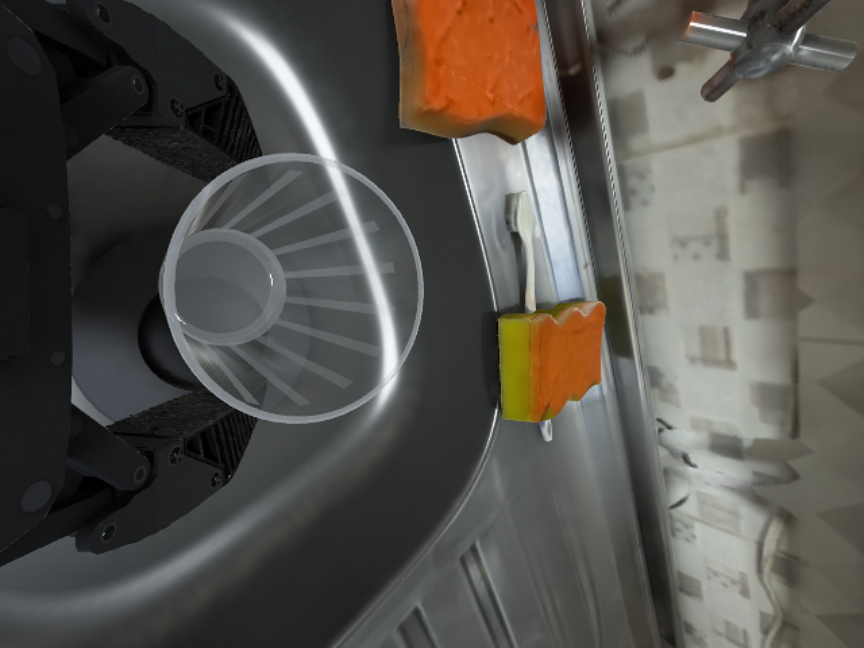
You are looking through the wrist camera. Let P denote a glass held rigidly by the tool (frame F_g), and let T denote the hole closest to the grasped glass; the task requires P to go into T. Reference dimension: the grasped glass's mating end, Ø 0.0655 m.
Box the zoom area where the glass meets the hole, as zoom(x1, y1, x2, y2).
zoom(50, 180, 370, 500)
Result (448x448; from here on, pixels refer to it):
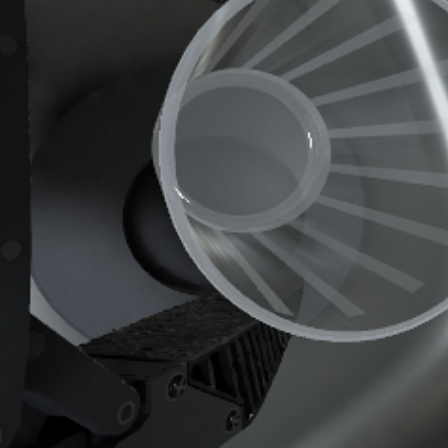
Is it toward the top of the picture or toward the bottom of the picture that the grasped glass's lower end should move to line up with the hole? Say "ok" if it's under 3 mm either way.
down
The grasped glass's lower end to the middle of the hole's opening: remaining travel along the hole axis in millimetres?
Unclear when looking along the axis: probably 0 to 23 mm. A side view would help.
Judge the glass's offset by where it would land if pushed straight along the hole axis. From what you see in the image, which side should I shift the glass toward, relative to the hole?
The left
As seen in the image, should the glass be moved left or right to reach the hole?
Left
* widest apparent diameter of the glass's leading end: 161 px
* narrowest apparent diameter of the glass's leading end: 145 px
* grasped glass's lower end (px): [242, 151]
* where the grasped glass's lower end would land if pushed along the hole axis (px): [242, 151]
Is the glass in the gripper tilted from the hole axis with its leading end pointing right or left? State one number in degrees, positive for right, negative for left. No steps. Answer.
0
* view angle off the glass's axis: 13°
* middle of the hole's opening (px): [222, 216]
